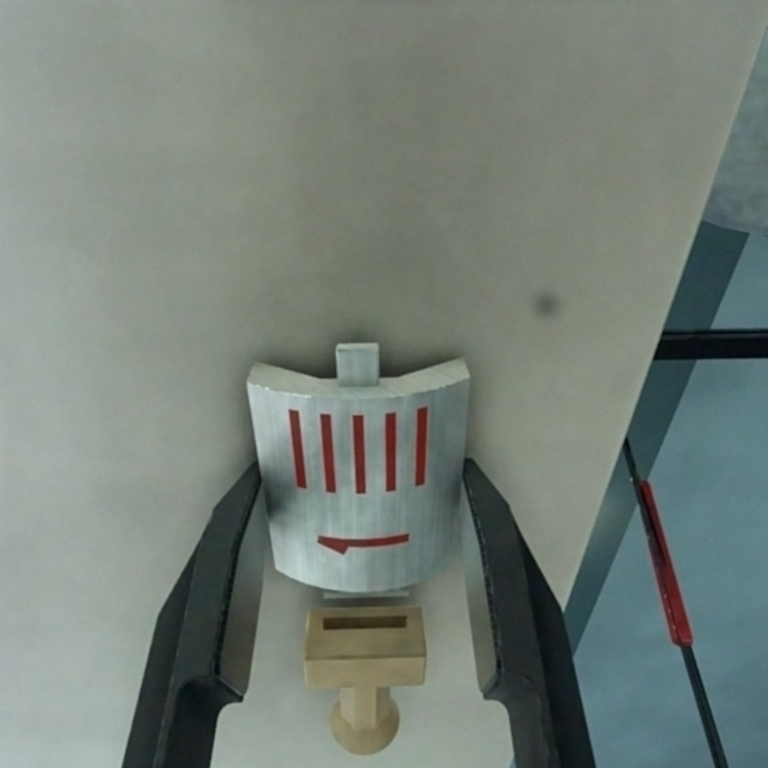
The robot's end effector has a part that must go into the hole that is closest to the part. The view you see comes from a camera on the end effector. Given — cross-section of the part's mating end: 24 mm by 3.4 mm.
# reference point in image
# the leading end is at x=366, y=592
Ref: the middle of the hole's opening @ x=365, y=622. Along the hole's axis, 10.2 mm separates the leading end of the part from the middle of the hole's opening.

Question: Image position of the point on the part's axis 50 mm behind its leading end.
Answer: x=361, y=450
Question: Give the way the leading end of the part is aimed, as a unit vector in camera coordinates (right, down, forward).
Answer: [0.01, 0.87, 0.50]
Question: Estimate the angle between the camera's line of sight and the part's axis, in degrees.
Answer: 39 degrees
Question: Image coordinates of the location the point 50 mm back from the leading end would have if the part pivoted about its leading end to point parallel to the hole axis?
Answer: x=367, y=448
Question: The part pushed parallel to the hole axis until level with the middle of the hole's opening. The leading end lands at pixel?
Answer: x=366, y=616
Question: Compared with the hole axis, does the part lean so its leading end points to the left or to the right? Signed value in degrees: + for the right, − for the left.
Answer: 2
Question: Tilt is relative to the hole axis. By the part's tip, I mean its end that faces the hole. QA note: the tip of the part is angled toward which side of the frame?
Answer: Right
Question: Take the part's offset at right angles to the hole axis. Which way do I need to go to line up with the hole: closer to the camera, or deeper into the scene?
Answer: Closer to the camera.
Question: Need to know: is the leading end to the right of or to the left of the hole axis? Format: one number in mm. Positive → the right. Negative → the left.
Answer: 0
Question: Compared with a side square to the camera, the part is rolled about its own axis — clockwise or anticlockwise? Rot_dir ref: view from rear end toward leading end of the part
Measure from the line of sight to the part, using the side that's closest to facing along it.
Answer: clockwise
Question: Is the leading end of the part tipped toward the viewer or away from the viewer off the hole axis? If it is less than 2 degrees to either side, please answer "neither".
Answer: neither
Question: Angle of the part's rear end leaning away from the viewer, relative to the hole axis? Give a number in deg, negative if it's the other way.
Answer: -1
